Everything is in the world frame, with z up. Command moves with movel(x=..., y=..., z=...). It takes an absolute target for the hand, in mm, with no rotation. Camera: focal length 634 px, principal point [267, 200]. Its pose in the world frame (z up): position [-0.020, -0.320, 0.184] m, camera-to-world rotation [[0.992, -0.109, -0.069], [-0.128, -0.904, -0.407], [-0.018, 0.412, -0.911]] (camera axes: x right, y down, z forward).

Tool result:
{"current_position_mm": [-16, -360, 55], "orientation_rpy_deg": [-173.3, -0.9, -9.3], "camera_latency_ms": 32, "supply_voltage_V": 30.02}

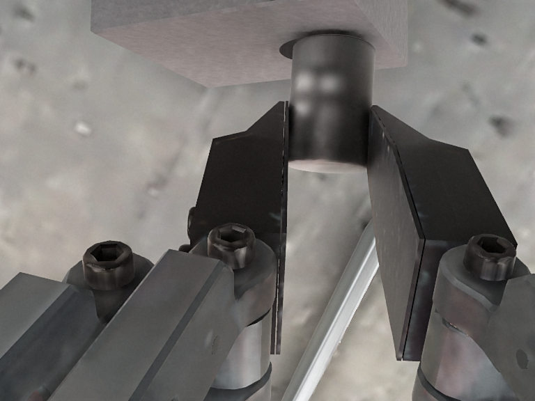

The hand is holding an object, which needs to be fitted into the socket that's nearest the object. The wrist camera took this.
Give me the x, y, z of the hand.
[-16, -360, 55]

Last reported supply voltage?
30.02 V

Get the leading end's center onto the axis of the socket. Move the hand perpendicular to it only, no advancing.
movel(x=-18, y=-362, z=50)
